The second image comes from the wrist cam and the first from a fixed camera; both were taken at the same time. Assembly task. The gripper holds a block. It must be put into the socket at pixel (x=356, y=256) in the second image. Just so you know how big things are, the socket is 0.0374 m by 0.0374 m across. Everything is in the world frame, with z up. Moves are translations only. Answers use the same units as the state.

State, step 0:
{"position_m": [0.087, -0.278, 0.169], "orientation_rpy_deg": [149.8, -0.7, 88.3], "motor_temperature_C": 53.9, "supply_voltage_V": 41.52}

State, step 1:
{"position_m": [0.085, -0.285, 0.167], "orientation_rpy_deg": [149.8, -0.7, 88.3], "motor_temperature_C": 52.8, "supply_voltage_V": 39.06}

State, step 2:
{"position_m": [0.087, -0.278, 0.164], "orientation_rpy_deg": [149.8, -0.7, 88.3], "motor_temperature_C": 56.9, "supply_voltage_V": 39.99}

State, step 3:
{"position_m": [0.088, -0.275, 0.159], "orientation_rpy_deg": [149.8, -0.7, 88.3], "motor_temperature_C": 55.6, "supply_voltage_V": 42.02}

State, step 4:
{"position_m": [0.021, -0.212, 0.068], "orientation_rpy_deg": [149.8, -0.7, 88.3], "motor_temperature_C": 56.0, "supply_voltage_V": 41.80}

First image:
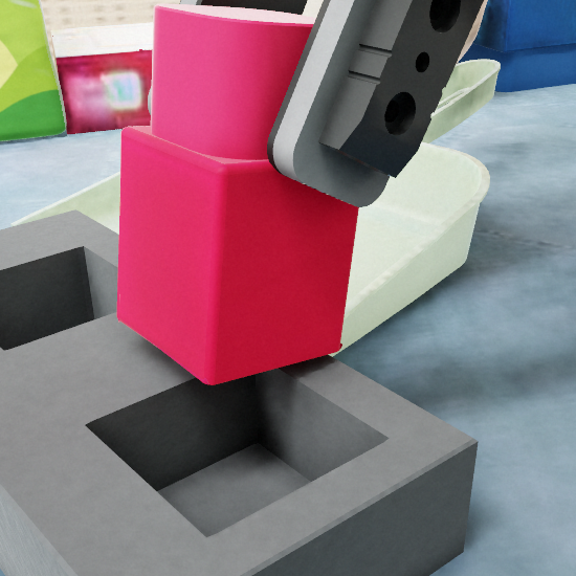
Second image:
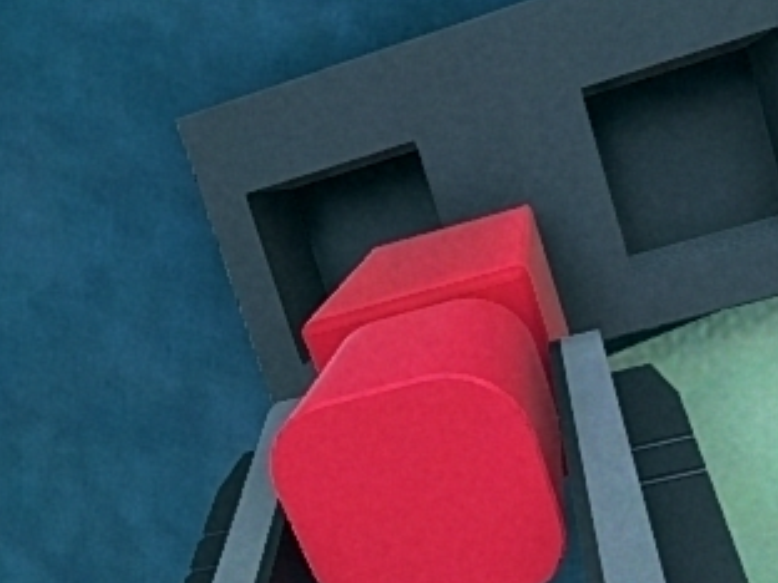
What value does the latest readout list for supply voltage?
41.80 V

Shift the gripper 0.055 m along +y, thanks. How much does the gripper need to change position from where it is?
[0.000, 0.055, 0.000]

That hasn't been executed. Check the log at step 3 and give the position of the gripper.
[0.088, -0.275, 0.159]

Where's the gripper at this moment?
[0.021, -0.212, 0.068]
